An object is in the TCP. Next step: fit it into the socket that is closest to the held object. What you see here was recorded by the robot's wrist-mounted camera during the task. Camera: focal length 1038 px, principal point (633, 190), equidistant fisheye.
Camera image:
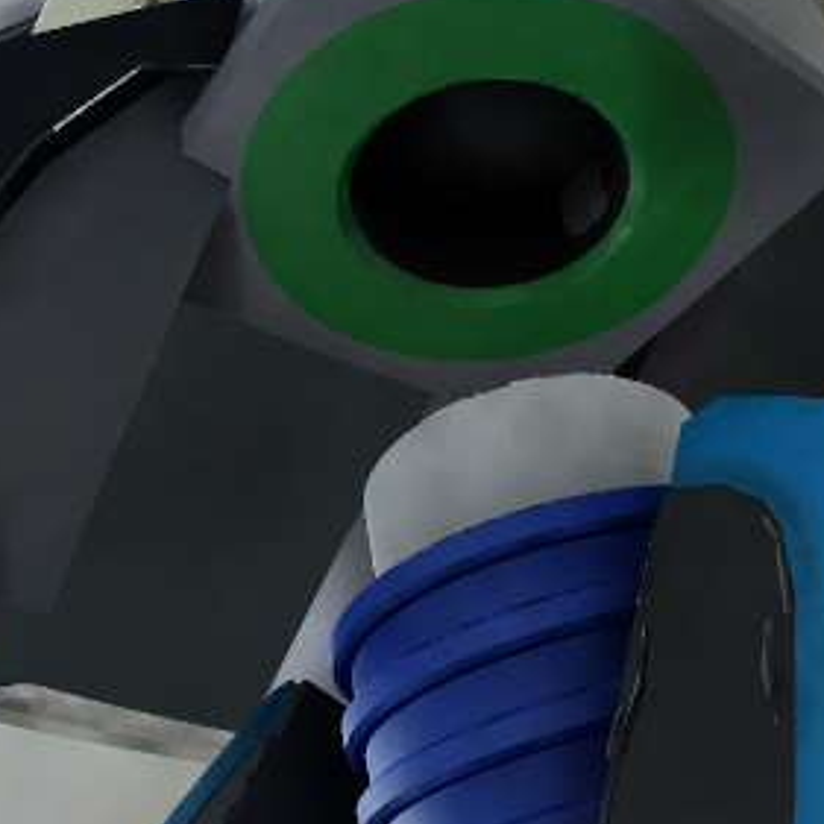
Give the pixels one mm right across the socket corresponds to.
8.6
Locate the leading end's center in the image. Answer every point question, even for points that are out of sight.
(531, 474)
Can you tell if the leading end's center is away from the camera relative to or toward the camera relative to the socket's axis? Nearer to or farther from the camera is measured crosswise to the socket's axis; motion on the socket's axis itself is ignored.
Away
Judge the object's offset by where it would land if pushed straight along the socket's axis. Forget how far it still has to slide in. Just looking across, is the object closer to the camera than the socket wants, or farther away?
farther away
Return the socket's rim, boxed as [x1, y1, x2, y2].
[340, 82, 637, 304]
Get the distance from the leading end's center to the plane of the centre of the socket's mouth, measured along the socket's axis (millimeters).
35.8
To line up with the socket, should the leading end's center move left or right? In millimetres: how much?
0.2 mm right
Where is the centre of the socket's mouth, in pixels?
(491, 202)
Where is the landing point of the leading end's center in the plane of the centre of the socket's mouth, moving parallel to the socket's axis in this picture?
(490, 215)
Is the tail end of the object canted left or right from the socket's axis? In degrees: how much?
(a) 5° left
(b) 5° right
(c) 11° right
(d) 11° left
b
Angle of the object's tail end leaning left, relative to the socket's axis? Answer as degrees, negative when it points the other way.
-5
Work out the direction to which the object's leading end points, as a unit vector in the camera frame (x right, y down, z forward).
[-0.28, -0.66, 0.70]
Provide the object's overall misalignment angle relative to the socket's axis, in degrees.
5
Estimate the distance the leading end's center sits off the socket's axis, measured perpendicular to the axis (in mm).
2.0
